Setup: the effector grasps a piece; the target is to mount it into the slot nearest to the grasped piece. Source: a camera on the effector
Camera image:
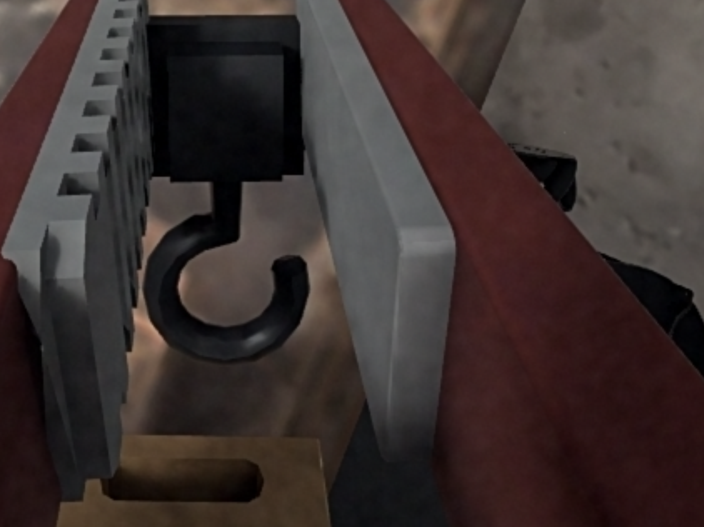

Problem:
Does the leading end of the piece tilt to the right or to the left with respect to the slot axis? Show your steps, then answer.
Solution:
Leading end at [226, 361]
30 mm back along its center line: [225, 132]
If it were straight, that would be at [236, 158]
The difference has a component of 11.3 px to the left
At about 9.0 px/mm, that's 11.3 / 9.0 = 1.3 mm
Its rear end leans asin(1.3 / 30) = 2° that way, so its leading end points to the right
Final answer: Right

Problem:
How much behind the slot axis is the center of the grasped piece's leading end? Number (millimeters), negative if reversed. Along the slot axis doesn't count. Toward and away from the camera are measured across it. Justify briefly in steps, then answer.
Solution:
Leading end at [226, 361], slot at [182, 479]
Gap along the axis ≈ 17.3 mm
Pushed straight in, it lands at [221, 455]
Its miss has a component of 24.8 px away from the viewer
Scale that way ≈ 8.34 px/mm
Offset = 24.8 / 8.34 = 3.0 mm
Final answer: +3.0

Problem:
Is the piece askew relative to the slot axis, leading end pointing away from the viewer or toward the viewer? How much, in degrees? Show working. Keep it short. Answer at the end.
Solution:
If it were straight, the piece would be seen about 38° from end-on
It's seen about 48° from end-on
Its rear end leans 48 - 38 = 10° away from the viewer, so its leading end points toward the viewer
Final answer: Toward, 10°

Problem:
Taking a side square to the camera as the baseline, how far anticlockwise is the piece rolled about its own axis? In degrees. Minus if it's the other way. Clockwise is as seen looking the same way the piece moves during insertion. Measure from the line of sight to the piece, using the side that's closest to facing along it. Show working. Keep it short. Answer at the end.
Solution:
Across its leading end, its midline runs from [186, 362] to [265, 360]
Square to the camera, that would run from [186, 361] to [265, 361]
So it's rolled about 1° anticlockwise
Final answer: +1

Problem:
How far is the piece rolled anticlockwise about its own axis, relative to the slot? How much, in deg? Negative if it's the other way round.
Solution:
0
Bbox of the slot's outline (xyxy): [99, 457, 264, 502]
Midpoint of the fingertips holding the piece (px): [223, 45]
